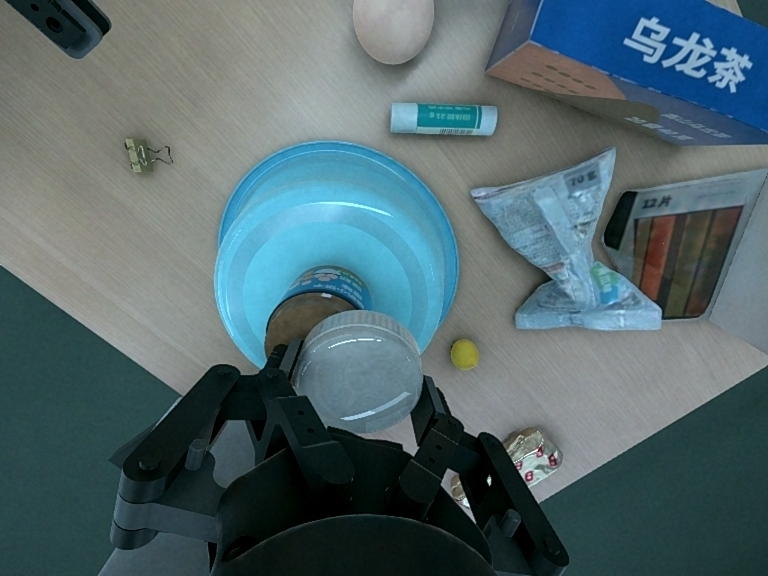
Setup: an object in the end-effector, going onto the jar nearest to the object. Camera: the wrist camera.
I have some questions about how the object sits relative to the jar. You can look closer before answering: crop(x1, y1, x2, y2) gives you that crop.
crop(200, 170, 540, 510)
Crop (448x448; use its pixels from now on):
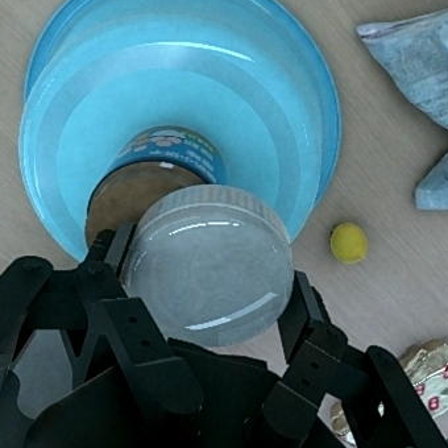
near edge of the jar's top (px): [162, 178]
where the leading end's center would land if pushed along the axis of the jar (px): [212, 241]
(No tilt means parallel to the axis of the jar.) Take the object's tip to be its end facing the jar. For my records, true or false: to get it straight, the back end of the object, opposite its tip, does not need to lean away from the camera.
True
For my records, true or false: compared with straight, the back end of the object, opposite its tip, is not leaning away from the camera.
False
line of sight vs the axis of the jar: 34°
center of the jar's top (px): [152, 238]
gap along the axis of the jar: 8.9 mm
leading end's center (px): [211, 252]
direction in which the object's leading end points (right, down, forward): [-0.02, -0.42, 0.91]
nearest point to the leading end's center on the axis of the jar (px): [148, 249]
